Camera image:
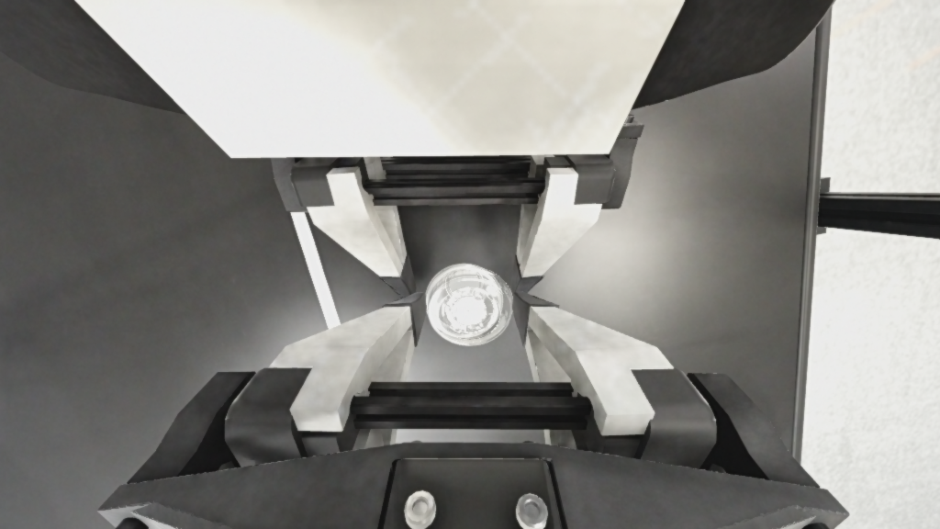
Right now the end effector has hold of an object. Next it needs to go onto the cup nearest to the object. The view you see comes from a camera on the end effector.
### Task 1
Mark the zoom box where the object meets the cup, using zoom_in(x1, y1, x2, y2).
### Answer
zoom_in(400, 210, 560, 370)
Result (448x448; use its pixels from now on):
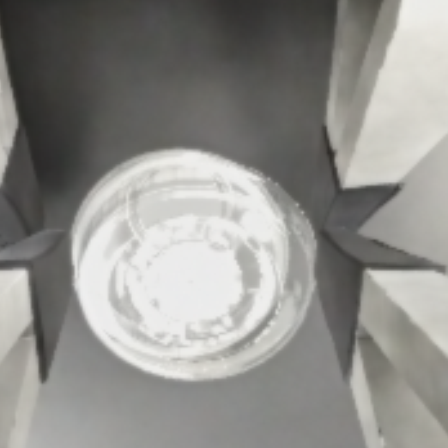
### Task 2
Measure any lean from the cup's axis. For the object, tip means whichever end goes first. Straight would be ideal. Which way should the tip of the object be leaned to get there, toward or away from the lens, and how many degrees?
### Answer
Away from the lens, 12°
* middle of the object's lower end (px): (194, 268)
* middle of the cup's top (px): (179, 258)
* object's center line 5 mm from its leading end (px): (194, 283)
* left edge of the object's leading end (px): (68, 268)
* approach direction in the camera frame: [-0.01, -0.23, 0.97]
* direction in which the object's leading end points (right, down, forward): [0.00, -0.44, 0.90]
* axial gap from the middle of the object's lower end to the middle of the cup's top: 5.7 mm
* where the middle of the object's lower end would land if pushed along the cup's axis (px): (194, 258)
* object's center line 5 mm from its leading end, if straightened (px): (194, 278)
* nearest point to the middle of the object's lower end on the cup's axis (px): (178, 268)
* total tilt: 12°
